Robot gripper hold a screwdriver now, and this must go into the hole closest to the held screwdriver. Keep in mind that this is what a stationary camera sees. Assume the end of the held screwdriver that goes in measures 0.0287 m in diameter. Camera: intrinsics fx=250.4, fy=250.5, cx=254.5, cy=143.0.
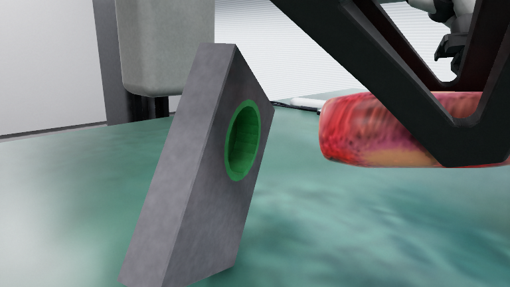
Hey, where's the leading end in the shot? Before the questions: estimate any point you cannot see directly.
x=325, y=129
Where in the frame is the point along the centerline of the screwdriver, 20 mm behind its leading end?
x=377, y=130
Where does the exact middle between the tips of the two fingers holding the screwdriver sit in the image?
x=464, y=140
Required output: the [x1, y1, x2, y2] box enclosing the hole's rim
[227, 105, 258, 175]
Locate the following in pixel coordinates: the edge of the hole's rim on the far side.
x=257, y=141
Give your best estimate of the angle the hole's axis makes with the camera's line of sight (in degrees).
66.2 degrees
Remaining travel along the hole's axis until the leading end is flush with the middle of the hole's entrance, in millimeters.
33.1 mm
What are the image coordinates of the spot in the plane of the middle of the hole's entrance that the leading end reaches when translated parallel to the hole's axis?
x=254, y=119
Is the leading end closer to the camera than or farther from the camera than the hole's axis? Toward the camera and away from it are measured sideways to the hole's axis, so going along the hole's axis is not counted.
Farther
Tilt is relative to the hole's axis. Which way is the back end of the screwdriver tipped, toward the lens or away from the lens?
Toward the lens
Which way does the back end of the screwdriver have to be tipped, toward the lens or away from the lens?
Away from the lens
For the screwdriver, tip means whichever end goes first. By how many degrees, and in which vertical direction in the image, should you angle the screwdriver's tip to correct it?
8.0° up
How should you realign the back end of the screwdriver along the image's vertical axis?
Tilt it down
